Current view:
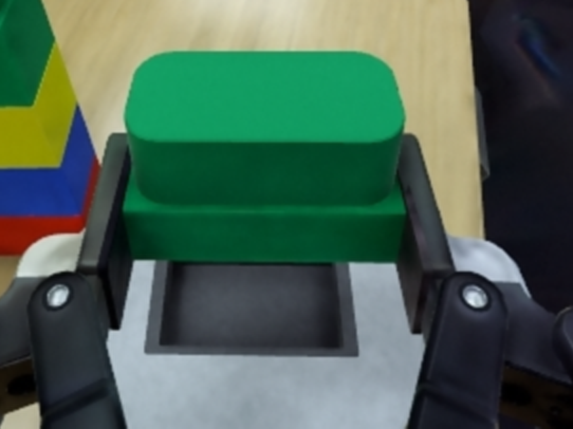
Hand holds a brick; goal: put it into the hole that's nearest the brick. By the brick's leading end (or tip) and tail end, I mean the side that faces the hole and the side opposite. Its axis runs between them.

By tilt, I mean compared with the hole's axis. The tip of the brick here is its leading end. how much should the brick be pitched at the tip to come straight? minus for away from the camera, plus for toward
-9°

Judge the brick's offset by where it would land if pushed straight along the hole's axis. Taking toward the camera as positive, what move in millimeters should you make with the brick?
-11.7 mm

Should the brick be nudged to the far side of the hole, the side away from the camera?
Yes

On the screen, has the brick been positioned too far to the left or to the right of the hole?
It has been positioned too far to the right.
